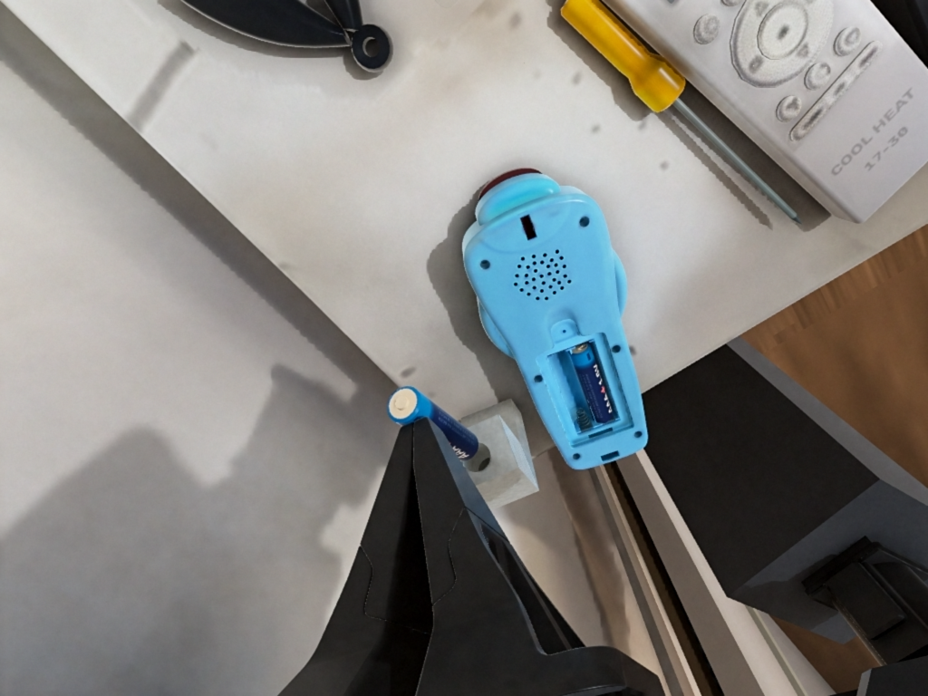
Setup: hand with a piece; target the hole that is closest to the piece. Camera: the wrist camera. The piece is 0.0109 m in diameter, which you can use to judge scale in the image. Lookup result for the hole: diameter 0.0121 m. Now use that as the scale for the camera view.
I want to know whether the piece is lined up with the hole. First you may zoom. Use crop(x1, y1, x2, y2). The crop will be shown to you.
crop(390, 390, 510, 510)
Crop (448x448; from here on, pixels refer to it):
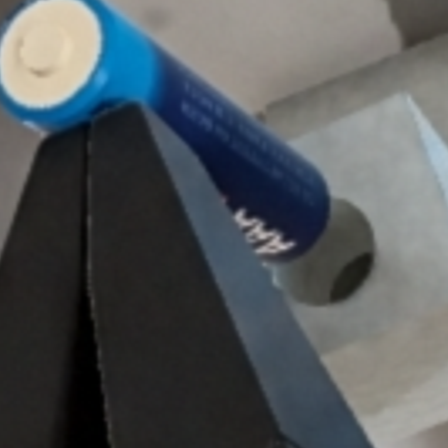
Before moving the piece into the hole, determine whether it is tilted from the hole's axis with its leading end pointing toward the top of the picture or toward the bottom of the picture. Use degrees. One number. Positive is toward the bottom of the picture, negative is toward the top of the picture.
-1
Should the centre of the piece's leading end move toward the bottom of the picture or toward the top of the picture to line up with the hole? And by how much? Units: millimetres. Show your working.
Leading end at x=280, y=210, hole at x=322, y=250
Gap along the axis ≈ 23.1 mm
Pushed straight in, it lands at x=347, y=270
Its miss has a component of 22.3 px toward the bottom of the picture
Scale that way ≈ 9.14 px/mm
Offset = 22.3 / 9.14 = 2.4 mm
Answer: up, 2.4 mm
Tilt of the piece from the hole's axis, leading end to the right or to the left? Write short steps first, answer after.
Leading end at x=280, y=210
30 mm back along its center line: x=141, y=114
If it were straight, that would be at x=166, y=107
The difference has a component of 25.4 px to the left
At about 11.34 px/mm, that's 25.4 / 11.34 = 2.2 mm
Its rear end leans asin(2.2 / 30) = 4° that way, so its leading end points to the right
Answer: right
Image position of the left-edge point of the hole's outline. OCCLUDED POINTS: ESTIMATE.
x=269, y=255
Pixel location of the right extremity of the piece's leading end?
x=332, y=203
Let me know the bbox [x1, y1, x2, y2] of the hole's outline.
[269, 196, 375, 306]
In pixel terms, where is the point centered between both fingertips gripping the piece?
x=124, y=146
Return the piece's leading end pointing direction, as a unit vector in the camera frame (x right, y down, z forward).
[0.38, 0.43, 0.81]
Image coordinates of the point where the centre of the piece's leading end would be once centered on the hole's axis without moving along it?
x=253, y=188
